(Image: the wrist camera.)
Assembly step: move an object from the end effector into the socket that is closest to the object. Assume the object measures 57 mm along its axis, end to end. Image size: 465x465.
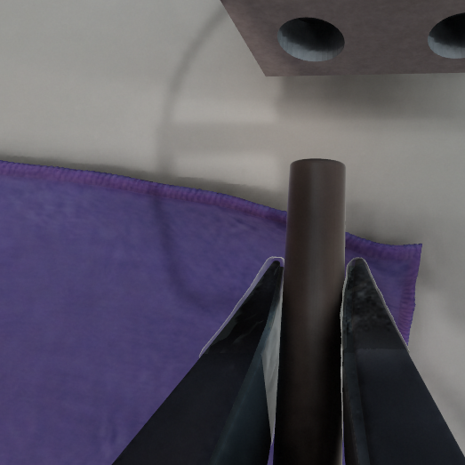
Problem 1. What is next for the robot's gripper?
Swing the object's back end 2.0 degrees left and 6.9 degrees towards the camera, pivoting on its leading end. Shift the object 3 mm left and 8 mm towards the camera. Then slide it straight in.
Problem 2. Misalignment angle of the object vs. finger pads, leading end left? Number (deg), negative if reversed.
0.0
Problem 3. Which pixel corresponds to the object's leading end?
(318, 164)
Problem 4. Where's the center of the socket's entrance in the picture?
(311, 41)
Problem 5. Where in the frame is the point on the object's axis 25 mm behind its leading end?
(314, 293)
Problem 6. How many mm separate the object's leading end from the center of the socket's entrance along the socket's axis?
26 mm
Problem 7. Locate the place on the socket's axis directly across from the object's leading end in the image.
(302, 152)
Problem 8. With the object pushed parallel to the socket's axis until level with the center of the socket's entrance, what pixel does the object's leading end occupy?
(325, 58)
